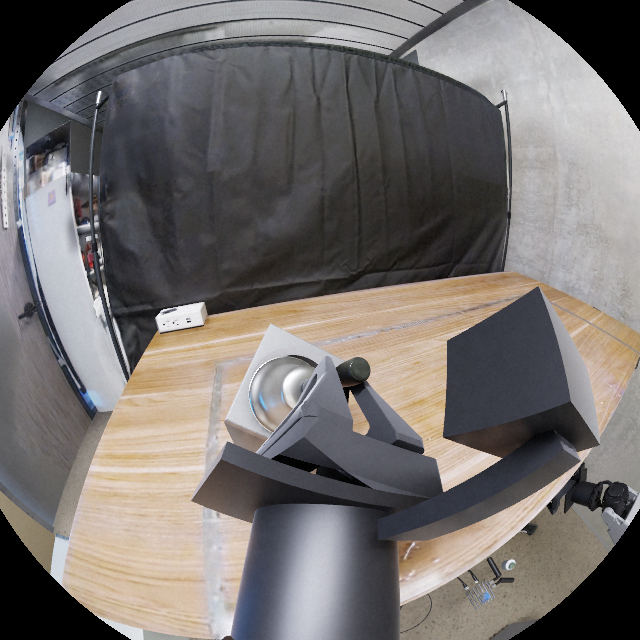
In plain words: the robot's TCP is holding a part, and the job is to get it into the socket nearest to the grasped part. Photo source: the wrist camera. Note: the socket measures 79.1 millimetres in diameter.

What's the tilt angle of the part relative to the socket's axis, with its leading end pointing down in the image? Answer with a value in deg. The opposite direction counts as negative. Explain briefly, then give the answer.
Leading end at [288, 396]
50 mm back along its center line: [307, 389]
If it were straight, that would be at [307, 384]
The difference has a component of 5.0 px down in the image
At about 1.23 px/mm, that's 5.0 / 1.23 = 4.1 mm
Its tail end leans asin(4.1 / 50) = 5° that way, so its leading end points up in the image
Final answer: -5
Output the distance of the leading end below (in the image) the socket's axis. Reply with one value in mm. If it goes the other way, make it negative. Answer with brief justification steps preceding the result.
Leading end at [288, 396], socket at [297, 391]
Gap along the axis ≈ 6.7 mm
Pushed straight in, it lands at [286, 397]
Its miss has a component of 6.7 px down in the image
Scale that way ≈ 0.98 px/mm
Offset = 6.7 / 0.98 = 6.8 mm
Final answer: 6.8
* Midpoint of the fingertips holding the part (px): [334, 366]
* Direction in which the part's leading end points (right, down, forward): [-0.40, 0.38, 0.84]
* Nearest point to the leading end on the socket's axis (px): [299, 390]
